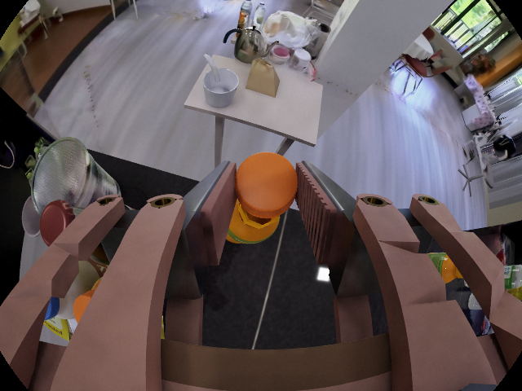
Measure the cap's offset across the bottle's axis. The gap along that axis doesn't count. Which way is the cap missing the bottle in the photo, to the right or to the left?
It's missing it to the left.

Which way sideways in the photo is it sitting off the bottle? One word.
left

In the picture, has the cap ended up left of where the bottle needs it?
Yes

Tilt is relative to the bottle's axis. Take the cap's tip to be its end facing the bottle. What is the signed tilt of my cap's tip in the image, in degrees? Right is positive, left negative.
13°

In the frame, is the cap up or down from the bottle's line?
It's up from the line in the frame.

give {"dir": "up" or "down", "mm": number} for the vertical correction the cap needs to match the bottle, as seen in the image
{"dir": "down", "mm": 6.1}

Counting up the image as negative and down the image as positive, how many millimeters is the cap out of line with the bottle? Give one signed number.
-6.1 mm
